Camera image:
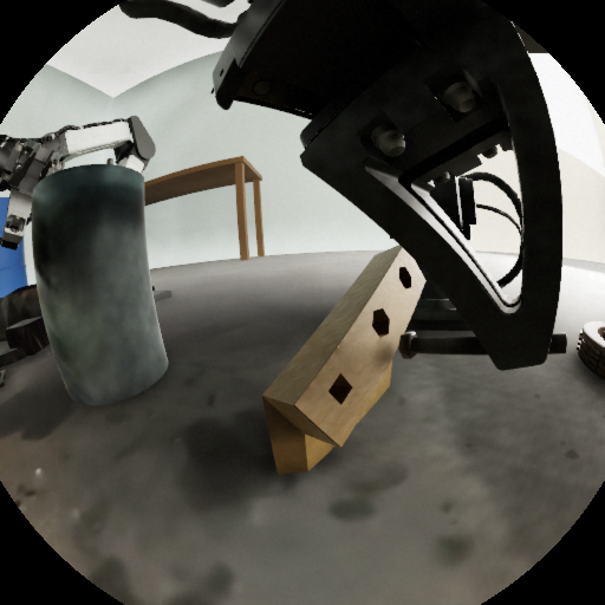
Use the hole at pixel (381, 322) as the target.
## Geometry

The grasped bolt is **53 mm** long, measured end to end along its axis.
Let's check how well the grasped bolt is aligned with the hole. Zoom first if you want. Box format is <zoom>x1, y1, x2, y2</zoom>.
<zoom>330, 280, 480, 430</zoom>
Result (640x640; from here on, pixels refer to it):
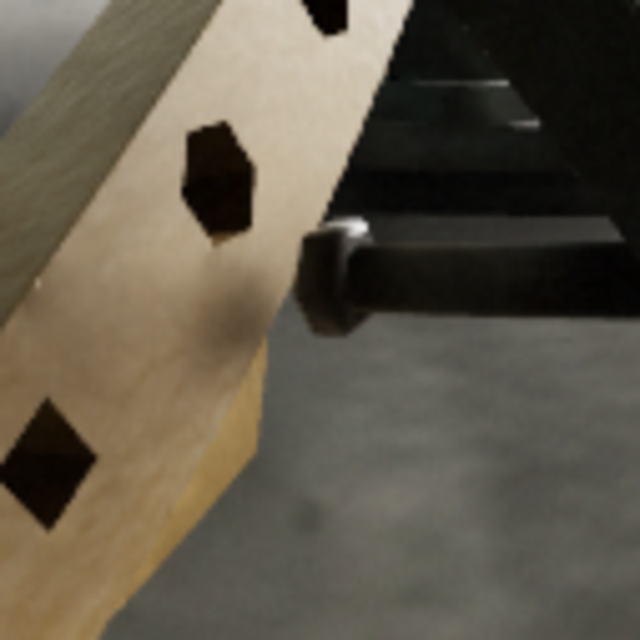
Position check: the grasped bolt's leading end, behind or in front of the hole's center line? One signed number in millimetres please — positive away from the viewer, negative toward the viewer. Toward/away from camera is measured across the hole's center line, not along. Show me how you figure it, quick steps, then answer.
Leading end at [316, 277], hole at [220, 182]
Gap along the axis ≈ 4.4 mm
Pushed straight in, it lands at [271, 281]
Its miss has a component of 39.0 px away from the viewer
Scale that way ≈ 7.16 px/mm
Offset = 39.0 / 7.16 = 5.4 mm
So: +5.4
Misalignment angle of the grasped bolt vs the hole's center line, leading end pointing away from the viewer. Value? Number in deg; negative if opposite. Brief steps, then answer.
If it were straight, the grasped bolt would be seen about 58° from end-on
It's seen about 60° from end-on
Its back end leans 60 - 58 = 2° away from the viewer, so its leading end points toward the viewer
So: -2
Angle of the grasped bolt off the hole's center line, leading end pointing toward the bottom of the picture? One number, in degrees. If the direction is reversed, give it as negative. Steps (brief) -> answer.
Leading end at [316, 277]
20 mm back along its center line: [552, 281]
If it were straight, that would be at [547, 248]
The difference has a component of 33.4 px toward the bottom of the picture
At about 14.35 px/mm, that's 33.4 / 14.35 = 2.3 mm
Its back end leans asin(2.3 / 20) = 7° that way, so its leading end points toward the top of the picture
So: -7
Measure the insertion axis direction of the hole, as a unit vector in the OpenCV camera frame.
[-0.55, 0.20, 0.81]
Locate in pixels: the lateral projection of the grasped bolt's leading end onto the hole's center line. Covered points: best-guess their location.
[265, 173]
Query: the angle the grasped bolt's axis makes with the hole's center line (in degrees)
7°
